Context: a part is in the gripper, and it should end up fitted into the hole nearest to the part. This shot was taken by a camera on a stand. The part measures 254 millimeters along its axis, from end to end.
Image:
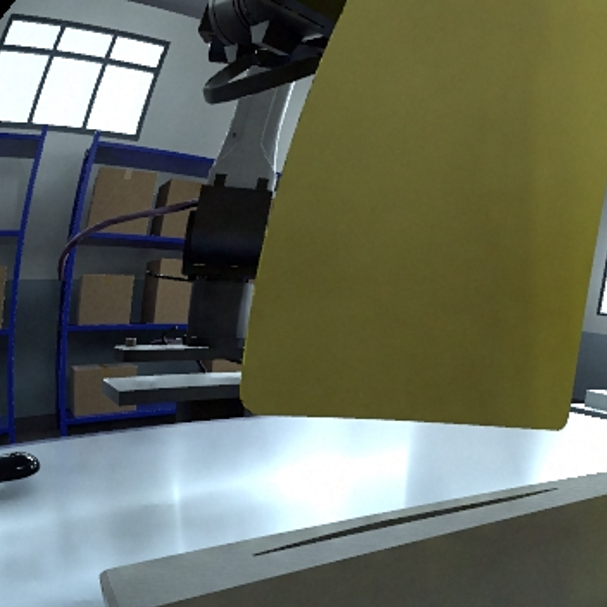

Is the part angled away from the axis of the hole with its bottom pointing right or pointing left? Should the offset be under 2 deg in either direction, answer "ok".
ok

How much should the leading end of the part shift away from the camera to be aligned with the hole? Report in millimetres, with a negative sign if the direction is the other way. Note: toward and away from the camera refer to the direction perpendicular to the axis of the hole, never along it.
+4

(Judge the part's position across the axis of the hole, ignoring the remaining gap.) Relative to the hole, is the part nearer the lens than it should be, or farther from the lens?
Nearer

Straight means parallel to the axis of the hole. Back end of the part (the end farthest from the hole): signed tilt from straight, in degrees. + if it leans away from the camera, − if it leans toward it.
6°

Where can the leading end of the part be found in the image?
(439, 423)

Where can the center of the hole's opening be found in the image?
(436, 513)

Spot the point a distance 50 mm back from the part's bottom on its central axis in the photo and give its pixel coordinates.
(489, 154)

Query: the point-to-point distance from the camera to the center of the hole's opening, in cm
10.6 cm

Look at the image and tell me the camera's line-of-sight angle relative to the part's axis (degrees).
87 deg

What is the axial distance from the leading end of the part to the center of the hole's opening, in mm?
18 mm

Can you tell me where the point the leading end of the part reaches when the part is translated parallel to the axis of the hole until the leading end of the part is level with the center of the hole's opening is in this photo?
(431, 520)
